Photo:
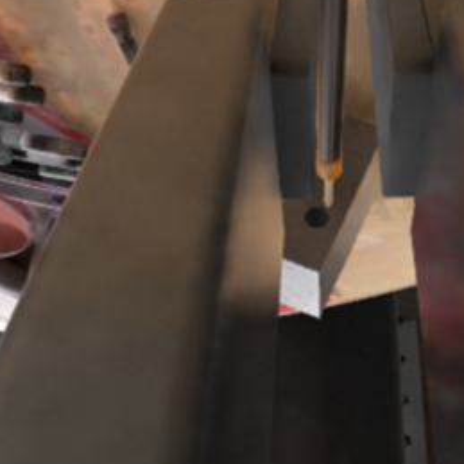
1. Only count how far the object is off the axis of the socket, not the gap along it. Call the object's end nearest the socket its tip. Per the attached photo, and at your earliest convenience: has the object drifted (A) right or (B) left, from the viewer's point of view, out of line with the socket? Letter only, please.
A
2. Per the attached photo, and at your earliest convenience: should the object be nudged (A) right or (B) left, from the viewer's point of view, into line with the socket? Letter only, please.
B
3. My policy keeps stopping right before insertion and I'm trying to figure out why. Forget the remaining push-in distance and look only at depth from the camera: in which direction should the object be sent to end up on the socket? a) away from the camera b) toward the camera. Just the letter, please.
b
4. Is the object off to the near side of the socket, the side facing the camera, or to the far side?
far
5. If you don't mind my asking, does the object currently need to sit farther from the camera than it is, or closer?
closer
